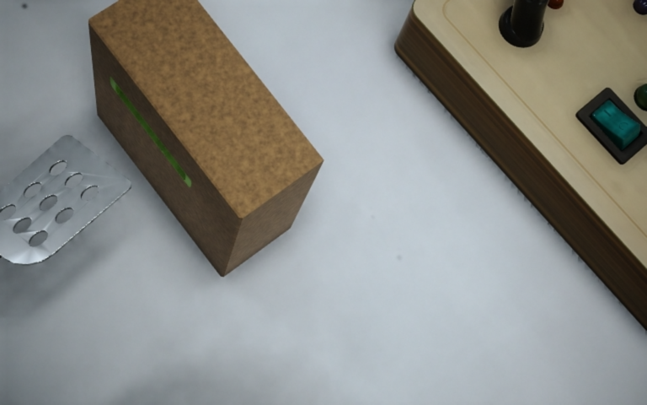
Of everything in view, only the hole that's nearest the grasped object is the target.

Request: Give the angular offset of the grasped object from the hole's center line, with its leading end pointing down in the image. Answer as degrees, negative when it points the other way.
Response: -6
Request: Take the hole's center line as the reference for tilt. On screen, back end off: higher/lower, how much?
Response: Lower, 6°
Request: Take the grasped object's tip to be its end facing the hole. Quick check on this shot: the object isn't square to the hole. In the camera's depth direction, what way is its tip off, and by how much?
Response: Away from the camera, 7°
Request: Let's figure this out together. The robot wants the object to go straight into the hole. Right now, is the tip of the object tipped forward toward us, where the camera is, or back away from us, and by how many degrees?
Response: Back away from us, 7 degrees.
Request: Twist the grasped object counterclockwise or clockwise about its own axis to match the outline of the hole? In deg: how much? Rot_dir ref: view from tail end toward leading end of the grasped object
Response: Clockwise, 21°
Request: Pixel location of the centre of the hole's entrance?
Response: [150, 132]
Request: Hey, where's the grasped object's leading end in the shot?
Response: [100, 158]
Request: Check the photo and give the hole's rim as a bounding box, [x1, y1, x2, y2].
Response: [115, 82, 185, 181]
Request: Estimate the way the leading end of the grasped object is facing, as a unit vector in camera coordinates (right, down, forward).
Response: [0.66, -0.64, 0.39]
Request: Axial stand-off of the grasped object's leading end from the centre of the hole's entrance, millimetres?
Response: 15 mm
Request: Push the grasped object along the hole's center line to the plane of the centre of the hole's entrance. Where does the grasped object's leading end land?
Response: [146, 127]
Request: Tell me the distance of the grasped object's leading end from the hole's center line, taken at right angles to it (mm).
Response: 2 mm
